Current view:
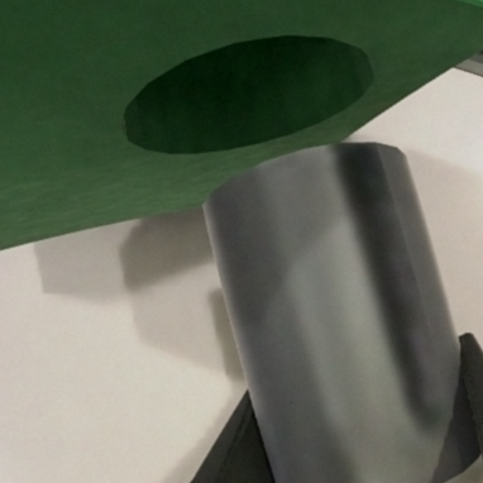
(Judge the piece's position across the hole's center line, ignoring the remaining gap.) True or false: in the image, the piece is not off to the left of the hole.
True
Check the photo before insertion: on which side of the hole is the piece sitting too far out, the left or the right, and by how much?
The right, 6 mm
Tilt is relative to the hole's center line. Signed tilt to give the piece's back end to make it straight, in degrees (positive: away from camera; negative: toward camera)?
+5°
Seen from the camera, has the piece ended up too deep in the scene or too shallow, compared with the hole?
Too deep
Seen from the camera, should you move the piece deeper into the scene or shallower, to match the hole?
Shallower
